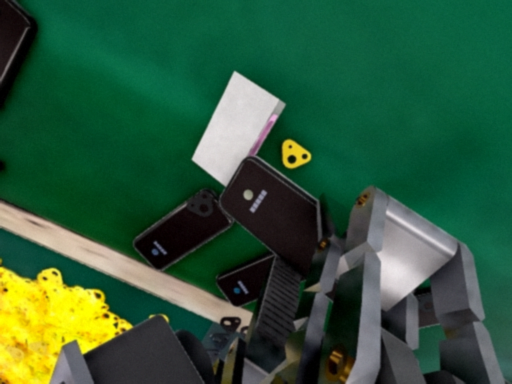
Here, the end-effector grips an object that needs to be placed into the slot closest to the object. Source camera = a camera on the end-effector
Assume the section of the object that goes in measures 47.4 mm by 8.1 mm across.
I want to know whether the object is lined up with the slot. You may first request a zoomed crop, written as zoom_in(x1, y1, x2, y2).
zoom_in(180, 60, 360, 240)
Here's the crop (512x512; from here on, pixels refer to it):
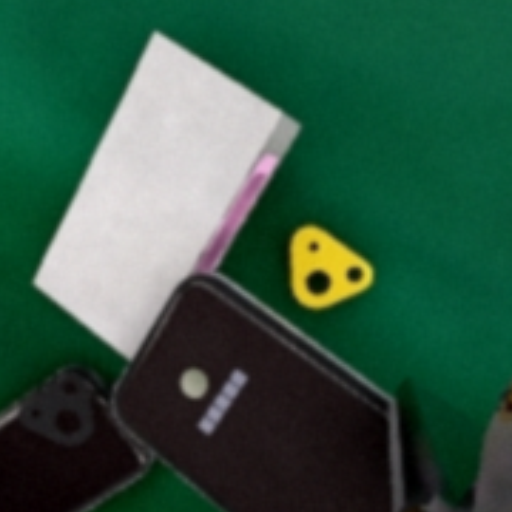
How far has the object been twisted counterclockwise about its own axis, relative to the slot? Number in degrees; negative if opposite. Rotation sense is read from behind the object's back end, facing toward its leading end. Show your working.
Across its leading end, its midline runs from [112, 397] to [187, 272]
Matched to the slot, that would run from [114, 396] to [185, 272]
So it's rolled about 3° clockwise
Final answer: -3
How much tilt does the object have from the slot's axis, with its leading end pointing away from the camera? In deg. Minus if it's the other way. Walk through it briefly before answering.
If it were straight, the object would be seen about 71° from end-on
It's seen about 69° from end-on
Its back end leans 71 - 69 = 2° toward the camera, so its leading end points away from the camera
Final answer: +2
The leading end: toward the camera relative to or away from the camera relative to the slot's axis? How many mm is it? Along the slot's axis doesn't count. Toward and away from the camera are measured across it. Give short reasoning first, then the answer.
Leading end at [148, 336], slot at [212, 255]
Gap along the axis ≈ 1.2 mm
Pushed straight in, it lands at [144, 334]
Its miss has a component of 7.6 px toward the camera
Scale that way ≈ 1.29 px/mm
Offset = 7.6 / 1.29 = 5.9 mm
Final answer: Toward, 5.9 mm
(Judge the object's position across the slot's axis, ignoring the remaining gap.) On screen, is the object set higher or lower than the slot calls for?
lower
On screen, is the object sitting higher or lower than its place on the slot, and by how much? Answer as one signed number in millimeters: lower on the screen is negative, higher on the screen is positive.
-26.9 mm
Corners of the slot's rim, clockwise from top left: [255, 170], [267, 175], [175, 329], [160, 332]
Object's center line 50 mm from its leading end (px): [303, 458]
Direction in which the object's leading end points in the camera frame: [-0.77, -0.59, 0.24]
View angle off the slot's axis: 71°
